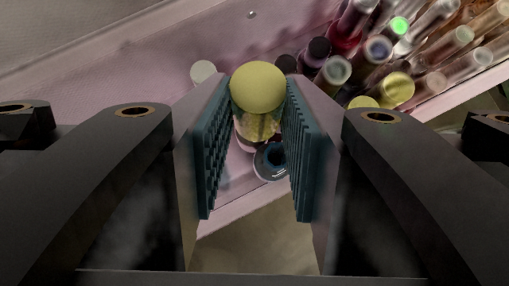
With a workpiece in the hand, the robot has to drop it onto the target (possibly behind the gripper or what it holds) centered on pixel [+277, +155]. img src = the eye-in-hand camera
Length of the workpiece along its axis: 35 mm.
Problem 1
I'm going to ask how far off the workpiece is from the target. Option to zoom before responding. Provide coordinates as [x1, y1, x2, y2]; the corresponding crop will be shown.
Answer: [190, 70, 340, 220]
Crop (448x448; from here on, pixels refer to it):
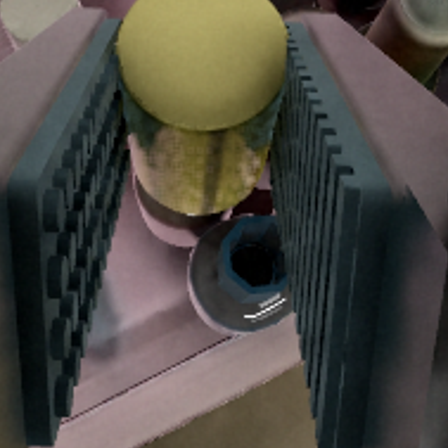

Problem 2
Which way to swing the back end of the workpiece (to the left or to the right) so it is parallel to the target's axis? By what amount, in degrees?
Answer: left, 0.1 deg

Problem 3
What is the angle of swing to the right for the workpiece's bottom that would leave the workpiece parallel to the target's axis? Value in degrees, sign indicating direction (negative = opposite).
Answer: 0.1

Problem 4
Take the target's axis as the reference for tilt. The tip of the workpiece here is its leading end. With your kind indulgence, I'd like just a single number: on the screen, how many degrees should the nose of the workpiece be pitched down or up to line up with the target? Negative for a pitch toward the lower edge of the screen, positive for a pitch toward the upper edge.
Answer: +6.1°

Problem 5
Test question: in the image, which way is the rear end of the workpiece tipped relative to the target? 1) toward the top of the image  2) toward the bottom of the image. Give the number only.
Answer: 1

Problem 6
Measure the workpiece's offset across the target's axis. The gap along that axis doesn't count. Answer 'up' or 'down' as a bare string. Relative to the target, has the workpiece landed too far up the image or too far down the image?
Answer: up

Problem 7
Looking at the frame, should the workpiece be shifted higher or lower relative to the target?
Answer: Lower

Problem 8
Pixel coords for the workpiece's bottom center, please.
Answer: (198, 150)

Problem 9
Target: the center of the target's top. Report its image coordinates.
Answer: (261, 254)

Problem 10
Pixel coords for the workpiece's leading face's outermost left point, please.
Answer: (131, 150)

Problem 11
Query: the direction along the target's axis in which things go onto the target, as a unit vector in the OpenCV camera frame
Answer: [0.00, 0.16, 0.99]

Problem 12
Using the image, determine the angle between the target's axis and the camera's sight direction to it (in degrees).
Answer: 8.3 deg

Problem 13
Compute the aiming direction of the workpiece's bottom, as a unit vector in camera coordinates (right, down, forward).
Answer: [-0.01, 0.26, 0.96]

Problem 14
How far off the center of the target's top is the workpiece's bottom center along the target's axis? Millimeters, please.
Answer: Hard to tell when looking along the axis: roughly 24 to 41 mm. A side view would settle it.

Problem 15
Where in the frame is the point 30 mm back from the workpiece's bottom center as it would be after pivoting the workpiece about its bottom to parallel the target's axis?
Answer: (201, 92)

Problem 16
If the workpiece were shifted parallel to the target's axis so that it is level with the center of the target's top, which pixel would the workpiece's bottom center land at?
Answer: (196, 193)
